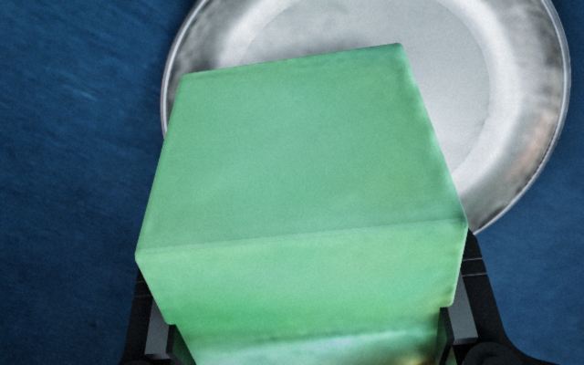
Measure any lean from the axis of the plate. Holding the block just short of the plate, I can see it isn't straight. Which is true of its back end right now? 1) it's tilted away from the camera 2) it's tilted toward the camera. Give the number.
1
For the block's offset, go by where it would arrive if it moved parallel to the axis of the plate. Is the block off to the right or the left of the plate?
It's off to the left.
